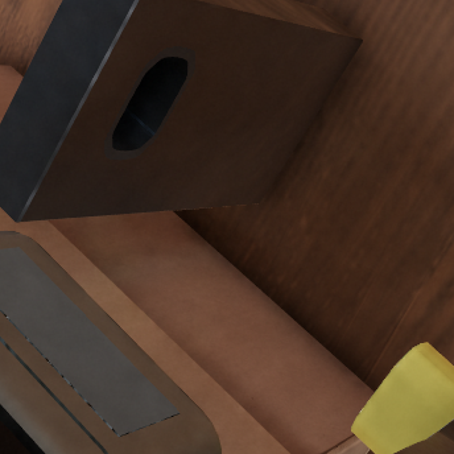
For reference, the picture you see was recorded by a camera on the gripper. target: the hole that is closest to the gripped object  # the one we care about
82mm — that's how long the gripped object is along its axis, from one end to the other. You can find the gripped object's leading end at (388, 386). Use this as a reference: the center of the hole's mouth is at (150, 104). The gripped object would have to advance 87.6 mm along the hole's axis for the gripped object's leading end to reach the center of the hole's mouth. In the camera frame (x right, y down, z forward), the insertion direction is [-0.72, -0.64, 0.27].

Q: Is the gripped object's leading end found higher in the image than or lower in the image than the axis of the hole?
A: lower
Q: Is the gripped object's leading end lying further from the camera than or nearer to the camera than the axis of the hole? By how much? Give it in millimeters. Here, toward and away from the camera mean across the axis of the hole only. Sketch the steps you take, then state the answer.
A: Leading end at (388, 386), hole at (150, 104)
Gap along the axis ≈ 87.6 mm
Pushed straight in, it lands at (109, 131)
Its miss has a component of 12.6 px nearer to the camera
Scale that way ≈ 2.33 px/mm
Offset = 12.6 / 2.33 = 5.4 mm
Final answer: 5.4 mm nearer
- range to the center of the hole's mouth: 24.9 cm
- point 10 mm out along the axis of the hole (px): (179, 130)
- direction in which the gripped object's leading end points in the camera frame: [-0.72, -0.64, 0.28]
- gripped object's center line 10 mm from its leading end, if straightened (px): (424, 418)
